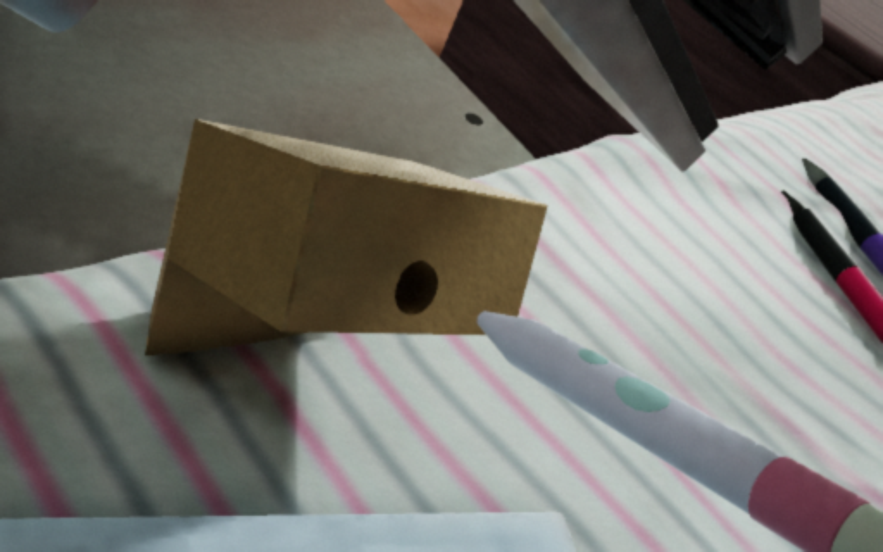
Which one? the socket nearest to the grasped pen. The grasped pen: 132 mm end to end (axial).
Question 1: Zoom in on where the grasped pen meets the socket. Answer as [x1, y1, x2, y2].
[330, 190, 670, 530]
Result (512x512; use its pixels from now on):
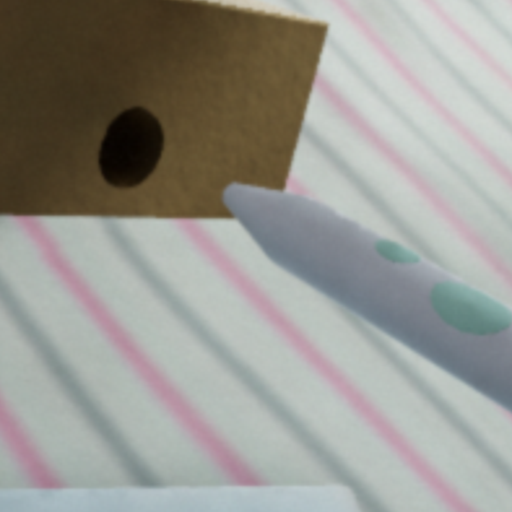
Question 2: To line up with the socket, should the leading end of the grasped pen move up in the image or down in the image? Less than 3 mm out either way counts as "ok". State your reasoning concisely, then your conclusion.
Leading end at [232, 194], socket at [132, 147]
Gap along the axis ≈ 20.2 mm
Pushed straight in, it lands at [129, 145]
Its miss has a component of 1.2 px up in the image
Scale that way ≈ 7.48 px/mm
Offset = 1.2 / 7.48 = 0.2 mm
=> ok
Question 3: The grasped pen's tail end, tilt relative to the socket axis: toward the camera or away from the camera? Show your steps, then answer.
If it were straight, the grasped pen would be seen about 49° from end-on
It's seen about 45° from end-on
Its tail end leans 49 - 45 = 4° toward the camera, so its leading end points away from the camera
=> toward
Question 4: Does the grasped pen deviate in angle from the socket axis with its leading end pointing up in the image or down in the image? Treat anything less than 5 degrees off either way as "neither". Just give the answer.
neither
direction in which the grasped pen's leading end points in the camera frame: [-0.58, -0.33, 0.75]
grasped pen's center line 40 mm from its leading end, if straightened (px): [498, 322]
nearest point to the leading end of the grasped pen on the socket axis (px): [234, 197]
